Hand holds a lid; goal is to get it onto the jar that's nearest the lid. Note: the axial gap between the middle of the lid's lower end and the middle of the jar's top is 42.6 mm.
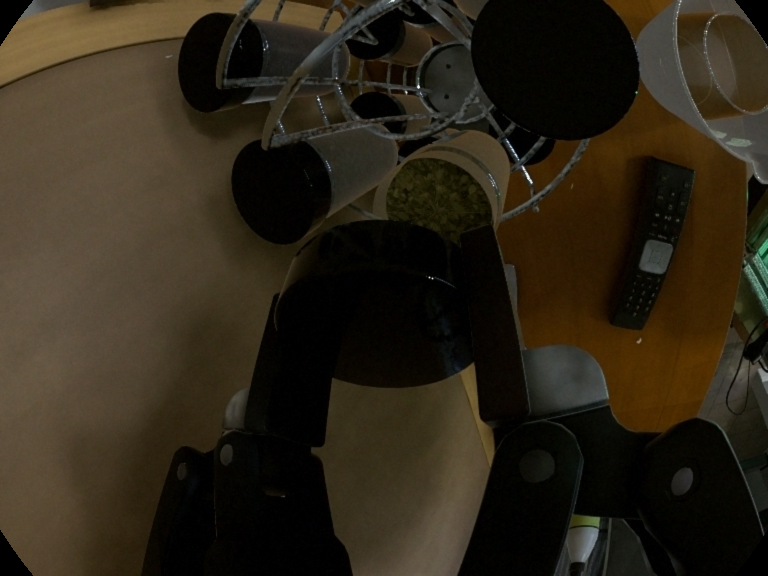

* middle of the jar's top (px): (436, 212)
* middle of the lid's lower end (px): (383, 299)
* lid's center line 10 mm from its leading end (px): (380, 334)
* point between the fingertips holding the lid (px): (387, 278)
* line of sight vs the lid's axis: 50 degrees
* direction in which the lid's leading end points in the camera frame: [0.07, -0.74, 0.67]
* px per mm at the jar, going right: 2.9
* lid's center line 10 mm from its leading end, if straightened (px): (364, 325)
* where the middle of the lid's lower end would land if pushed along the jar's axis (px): (433, 229)

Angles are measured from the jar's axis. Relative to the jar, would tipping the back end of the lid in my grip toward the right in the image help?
No

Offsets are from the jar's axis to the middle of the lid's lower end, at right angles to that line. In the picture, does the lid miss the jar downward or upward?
It misses downward in the picture.

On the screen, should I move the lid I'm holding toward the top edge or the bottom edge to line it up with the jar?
top

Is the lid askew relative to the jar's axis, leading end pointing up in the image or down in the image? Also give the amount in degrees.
up, 12 degrees

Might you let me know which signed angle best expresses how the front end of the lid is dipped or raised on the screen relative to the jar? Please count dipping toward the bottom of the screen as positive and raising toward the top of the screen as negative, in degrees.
-12°
